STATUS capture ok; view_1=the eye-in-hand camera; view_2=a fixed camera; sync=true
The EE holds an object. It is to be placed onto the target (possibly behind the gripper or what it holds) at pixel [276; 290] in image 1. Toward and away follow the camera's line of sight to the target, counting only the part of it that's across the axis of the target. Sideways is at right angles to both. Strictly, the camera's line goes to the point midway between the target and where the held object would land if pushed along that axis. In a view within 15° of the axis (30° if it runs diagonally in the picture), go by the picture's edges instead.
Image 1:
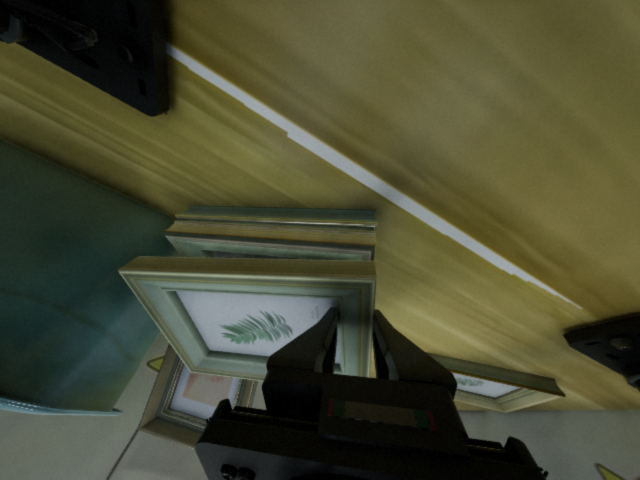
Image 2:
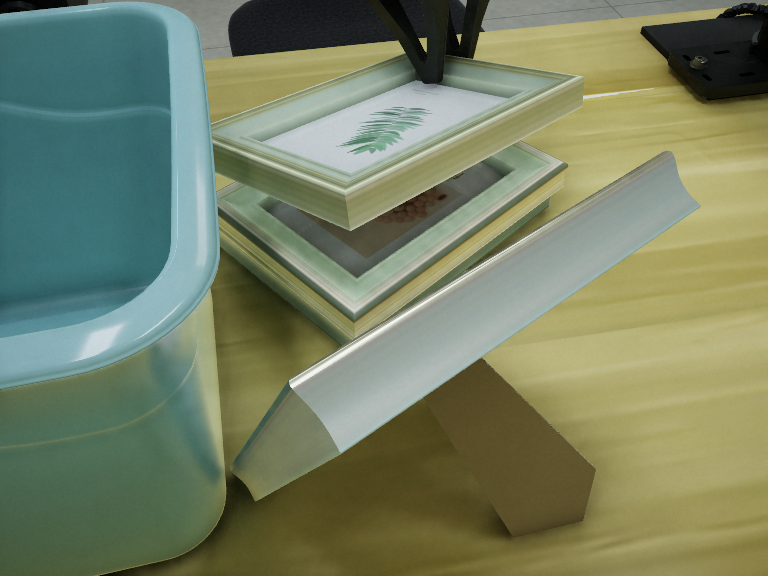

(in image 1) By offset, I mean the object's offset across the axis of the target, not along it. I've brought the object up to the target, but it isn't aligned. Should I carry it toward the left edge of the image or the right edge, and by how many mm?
The left edge, 1.5 mm
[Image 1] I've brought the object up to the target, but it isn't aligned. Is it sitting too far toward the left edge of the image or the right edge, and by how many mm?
The right edge, 1.5 mm
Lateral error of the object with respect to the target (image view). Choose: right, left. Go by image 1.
Right
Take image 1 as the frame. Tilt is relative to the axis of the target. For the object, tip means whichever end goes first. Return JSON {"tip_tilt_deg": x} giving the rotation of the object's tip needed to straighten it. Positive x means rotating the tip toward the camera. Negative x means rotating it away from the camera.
{"tip_tilt_deg": 13.5}
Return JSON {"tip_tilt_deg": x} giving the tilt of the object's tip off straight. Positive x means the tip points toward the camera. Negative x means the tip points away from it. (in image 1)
{"tip_tilt_deg": -13.5}
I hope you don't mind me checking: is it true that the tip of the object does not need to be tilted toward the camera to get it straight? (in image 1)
No
